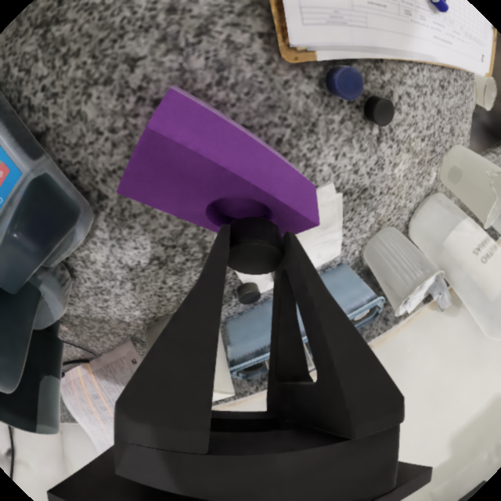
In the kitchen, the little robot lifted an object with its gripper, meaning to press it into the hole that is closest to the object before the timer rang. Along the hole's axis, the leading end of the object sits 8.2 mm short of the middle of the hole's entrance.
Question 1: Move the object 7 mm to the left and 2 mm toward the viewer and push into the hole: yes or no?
No. Swing the object's back end 2° to the left and 13° away from the viewer, pivoting on its leading end. Then make that move, and guide it straight in.
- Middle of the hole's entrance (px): (239, 216)
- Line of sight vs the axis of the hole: 59°
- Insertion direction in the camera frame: [0.05, -0.92, 0.38]
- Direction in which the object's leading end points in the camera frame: [0.01, -0.81, 0.58]
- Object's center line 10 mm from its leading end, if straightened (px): (252, 256)
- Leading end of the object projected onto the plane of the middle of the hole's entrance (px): (254, 220)
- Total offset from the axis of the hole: 7 mm
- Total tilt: 13°
